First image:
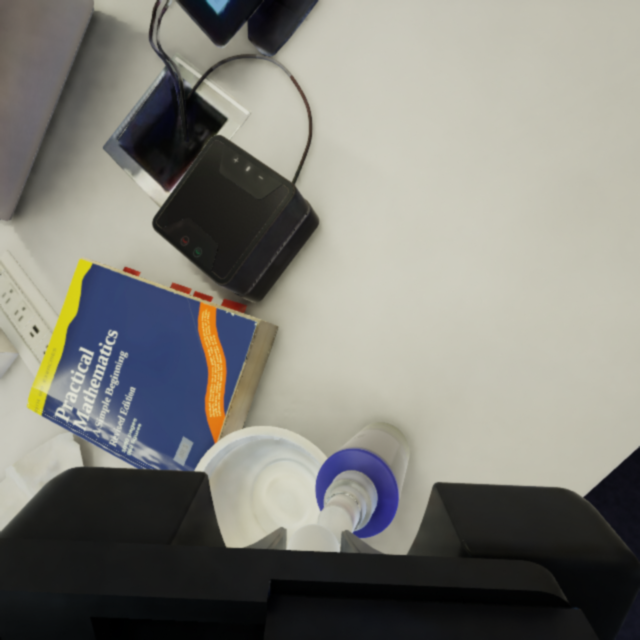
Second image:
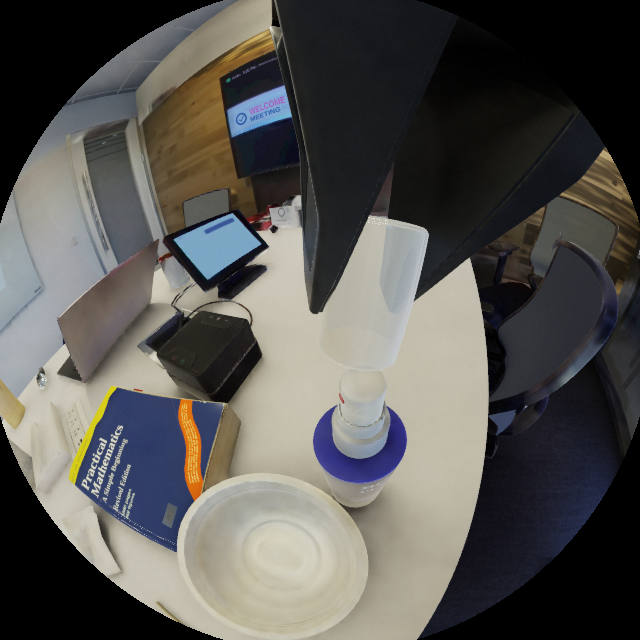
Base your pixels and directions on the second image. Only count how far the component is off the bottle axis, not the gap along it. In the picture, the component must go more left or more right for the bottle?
More right

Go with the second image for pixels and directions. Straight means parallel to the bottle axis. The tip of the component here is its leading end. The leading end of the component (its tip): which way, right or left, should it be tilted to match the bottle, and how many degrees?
Right, 11°

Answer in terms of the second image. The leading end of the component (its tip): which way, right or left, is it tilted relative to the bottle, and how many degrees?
Left, 11°

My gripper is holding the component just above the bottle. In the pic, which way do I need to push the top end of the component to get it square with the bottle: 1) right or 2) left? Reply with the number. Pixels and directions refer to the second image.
2

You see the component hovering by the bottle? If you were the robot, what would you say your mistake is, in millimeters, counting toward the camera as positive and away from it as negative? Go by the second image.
+4.4 mm

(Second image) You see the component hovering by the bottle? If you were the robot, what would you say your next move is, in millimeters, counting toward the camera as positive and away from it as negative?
-4.4 mm

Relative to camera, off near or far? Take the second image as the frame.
Near

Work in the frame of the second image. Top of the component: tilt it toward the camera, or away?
Toward
